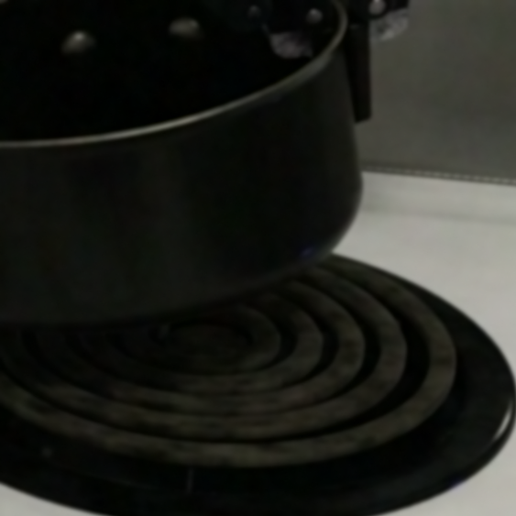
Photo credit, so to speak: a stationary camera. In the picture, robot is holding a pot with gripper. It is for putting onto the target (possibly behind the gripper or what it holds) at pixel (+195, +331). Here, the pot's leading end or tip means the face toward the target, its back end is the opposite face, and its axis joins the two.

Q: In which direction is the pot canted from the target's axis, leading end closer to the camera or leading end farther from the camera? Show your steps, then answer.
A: If it were straight, the pot would be seen about 65° from end-on
It's seen about 68° from end-on
Its back end leans 68 - 65 = 3° farther from the camera, so its leading end points closer to the camera
Answer: closer
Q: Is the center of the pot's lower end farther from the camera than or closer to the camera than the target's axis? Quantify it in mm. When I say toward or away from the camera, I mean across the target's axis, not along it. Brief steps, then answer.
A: Leading end at [144, 248], target at [195, 331]
Gap along the axis ≈ 28.4 mm
Pushed straight on, it lands at [139, 333]
Its miss has a component of 5.7 px closer to the camera
Scale that way ≈ 1.48 px/mm
Offset = 5.7 / 1.48 = 3.9 mm
Answer: closer, 3.9 mm
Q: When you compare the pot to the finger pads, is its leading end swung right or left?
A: right
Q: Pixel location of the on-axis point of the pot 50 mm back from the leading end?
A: [115, 93]
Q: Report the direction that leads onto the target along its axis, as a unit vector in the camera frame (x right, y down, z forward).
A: [-0.10, 0.87, 0.48]
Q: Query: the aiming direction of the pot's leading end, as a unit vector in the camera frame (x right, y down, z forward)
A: [0.13, 0.88, 0.45]
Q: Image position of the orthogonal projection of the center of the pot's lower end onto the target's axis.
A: [202, 247]
